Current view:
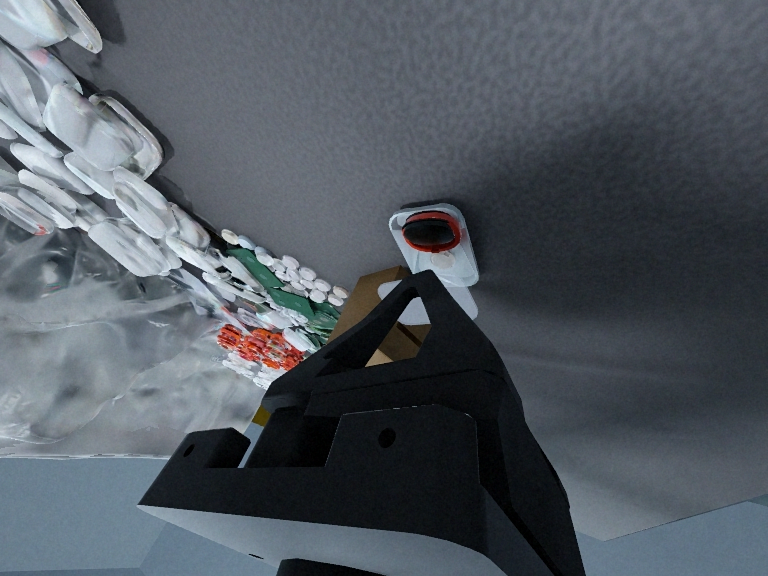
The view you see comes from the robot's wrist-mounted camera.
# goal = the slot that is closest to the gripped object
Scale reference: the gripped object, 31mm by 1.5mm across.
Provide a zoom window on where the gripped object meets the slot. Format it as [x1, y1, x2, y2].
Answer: [280, 180, 520, 420]
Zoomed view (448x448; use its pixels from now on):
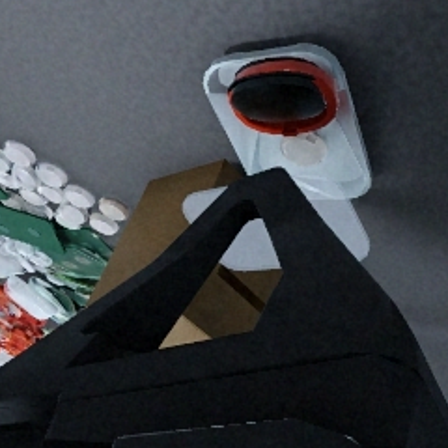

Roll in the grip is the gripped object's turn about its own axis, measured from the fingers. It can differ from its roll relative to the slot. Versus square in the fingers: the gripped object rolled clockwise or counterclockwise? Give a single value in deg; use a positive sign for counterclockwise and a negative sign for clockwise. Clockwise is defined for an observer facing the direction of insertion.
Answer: 2

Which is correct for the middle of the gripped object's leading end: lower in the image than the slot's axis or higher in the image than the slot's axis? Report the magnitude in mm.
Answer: 20 mm higher

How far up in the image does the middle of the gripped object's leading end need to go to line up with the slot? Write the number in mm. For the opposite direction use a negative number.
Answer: -20

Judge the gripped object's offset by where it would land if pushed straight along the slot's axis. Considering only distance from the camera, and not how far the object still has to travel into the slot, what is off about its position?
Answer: It is too close to the camera

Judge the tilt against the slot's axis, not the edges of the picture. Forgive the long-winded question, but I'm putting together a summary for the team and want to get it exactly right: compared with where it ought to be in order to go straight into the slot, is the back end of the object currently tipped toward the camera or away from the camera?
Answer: Away

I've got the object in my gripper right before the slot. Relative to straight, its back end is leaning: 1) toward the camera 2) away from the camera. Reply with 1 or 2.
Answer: 2

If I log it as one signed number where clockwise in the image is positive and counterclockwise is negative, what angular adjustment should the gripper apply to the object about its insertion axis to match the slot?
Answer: -7°

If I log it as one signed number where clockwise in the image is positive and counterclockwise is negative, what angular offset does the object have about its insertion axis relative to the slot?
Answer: 7°
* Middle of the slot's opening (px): (250, 297)
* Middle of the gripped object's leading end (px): (201, 236)
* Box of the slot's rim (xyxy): [216, 262, 280, 328]
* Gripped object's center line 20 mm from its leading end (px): (259, 228)
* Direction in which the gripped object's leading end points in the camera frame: [-0.79, 0.14, 0.60]
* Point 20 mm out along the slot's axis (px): (303, 294)
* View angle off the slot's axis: 51°
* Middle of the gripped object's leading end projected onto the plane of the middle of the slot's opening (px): (198, 236)
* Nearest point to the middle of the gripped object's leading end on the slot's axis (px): (252, 296)
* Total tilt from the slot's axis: 7°
